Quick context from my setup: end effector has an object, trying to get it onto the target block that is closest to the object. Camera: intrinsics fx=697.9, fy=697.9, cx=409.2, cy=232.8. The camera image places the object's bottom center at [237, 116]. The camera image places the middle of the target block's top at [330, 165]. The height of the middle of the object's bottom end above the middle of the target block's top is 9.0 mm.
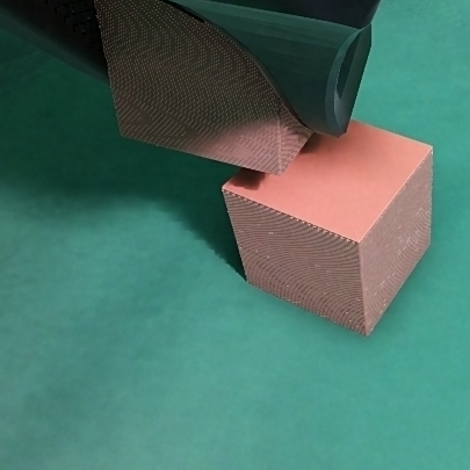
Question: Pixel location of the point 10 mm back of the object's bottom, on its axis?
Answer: [233, 68]
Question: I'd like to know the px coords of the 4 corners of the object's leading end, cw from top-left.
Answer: [119, 137], [201, 66], [339, 97], [281, 177]
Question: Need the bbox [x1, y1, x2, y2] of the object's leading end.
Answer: [119, 66, 339, 177]
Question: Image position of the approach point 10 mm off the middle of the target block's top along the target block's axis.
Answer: [325, 125]
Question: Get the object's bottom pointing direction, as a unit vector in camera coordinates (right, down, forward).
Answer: [-0.10, 0.76, 0.65]
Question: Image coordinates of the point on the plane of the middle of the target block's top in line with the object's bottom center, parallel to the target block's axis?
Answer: [245, 152]
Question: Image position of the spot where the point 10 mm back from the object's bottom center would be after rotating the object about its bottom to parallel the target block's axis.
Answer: [226, 71]
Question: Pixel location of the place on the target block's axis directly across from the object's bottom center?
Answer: [325, 129]
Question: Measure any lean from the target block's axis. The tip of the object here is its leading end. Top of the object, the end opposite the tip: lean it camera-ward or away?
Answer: Camera-ward
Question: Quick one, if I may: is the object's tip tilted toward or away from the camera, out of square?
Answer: Toward
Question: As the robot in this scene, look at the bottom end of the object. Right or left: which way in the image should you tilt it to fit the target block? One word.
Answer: right
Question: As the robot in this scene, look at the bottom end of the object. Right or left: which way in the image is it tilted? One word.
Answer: left
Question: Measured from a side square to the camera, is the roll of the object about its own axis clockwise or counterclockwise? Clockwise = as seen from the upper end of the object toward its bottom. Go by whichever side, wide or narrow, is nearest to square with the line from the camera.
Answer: Clockwise
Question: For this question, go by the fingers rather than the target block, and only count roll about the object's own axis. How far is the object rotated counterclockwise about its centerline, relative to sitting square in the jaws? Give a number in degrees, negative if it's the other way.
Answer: -0.9
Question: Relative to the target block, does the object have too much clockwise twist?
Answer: No.
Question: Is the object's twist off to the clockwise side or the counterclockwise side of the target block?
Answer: counterclockwise
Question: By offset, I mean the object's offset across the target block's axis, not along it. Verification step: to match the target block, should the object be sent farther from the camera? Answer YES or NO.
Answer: NO
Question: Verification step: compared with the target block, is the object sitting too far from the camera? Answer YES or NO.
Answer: YES
